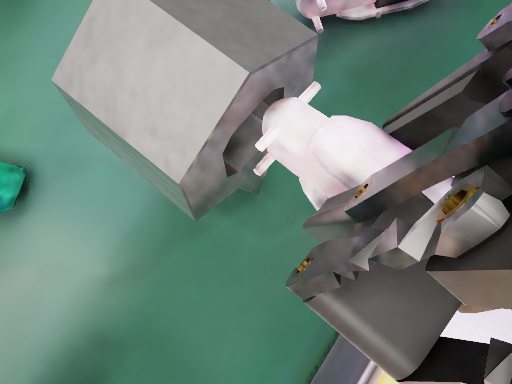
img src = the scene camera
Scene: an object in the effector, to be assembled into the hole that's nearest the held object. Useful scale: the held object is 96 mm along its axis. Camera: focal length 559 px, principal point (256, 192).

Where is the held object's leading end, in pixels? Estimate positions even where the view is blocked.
(269, 117)
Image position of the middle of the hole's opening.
(254, 133)
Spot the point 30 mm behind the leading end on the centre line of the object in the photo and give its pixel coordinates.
(341, 168)
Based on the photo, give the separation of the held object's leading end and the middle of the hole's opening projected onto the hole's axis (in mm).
2.1 mm
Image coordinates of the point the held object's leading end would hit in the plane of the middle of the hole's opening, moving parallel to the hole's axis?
(264, 113)
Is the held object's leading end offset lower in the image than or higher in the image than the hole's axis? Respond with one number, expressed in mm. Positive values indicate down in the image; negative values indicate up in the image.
-7.4
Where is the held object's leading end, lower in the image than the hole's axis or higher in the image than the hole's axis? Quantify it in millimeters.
Higher, 7.4 mm
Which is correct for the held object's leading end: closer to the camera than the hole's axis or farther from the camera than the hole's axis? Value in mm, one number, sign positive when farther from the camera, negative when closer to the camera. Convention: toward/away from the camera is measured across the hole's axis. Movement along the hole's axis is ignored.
-4.8
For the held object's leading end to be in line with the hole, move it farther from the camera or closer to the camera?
Farther
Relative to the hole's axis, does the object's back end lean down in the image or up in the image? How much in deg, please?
Up, 1°
